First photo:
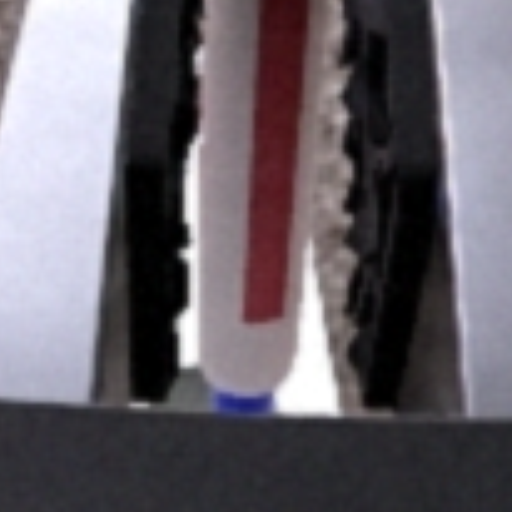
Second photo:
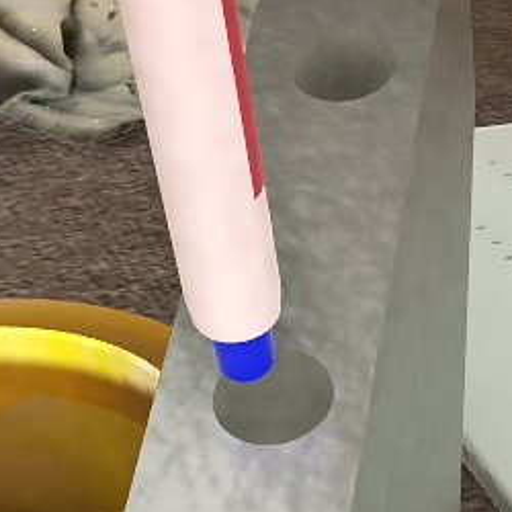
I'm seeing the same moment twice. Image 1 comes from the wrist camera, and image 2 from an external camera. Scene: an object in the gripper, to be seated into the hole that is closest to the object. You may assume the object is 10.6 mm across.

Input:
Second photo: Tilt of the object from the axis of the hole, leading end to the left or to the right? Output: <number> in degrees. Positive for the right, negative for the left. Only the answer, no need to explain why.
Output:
-2
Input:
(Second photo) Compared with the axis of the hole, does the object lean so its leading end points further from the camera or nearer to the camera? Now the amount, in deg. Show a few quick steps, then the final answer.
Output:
If it were straight, the object would be seen about 40° from end-on
It's seen about 45° from end-on
Its back end leans 45 - 40 = 5° further from the camera, so its leading end points nearer to the camera
=> Nearer, 5°
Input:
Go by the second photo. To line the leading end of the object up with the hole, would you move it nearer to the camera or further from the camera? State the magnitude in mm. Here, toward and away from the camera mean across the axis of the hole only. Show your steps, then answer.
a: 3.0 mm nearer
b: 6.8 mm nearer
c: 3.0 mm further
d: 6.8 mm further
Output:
The second photo: leading end at [246, 364], hole at [273, 395]
The first photo: leading end at [243, 406], hole at [213, 408]
Let g be the gap along the axis, d the offset away from the second photo's camera, and s the offset to the right in the second photo
s ≈ -2.1 mm
In the second photo it looks 4.1 mm out along the axis: 0.63 g + 0.78 d + 0.01 s = 4.1
In the first photo it looks 0.4 mm out along the axis: 0.65 g - 0.69 d - 0.33 s = 0.4
Solving: g = 2.8 mm, d = 3.0 mm
=> a
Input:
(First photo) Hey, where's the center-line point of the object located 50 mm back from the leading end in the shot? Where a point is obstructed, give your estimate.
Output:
[262, 72]
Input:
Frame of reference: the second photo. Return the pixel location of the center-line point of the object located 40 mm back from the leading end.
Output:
[191, 76]
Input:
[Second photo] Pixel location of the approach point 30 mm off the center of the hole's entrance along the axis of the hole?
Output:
[232, 212]
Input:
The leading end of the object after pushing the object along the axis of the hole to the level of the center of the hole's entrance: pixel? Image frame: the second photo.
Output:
[250, 379]
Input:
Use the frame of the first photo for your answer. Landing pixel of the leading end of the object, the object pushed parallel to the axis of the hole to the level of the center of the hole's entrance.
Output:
[243, 422]
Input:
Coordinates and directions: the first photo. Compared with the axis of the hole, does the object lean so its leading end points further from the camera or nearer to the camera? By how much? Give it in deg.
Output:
Further, 5°
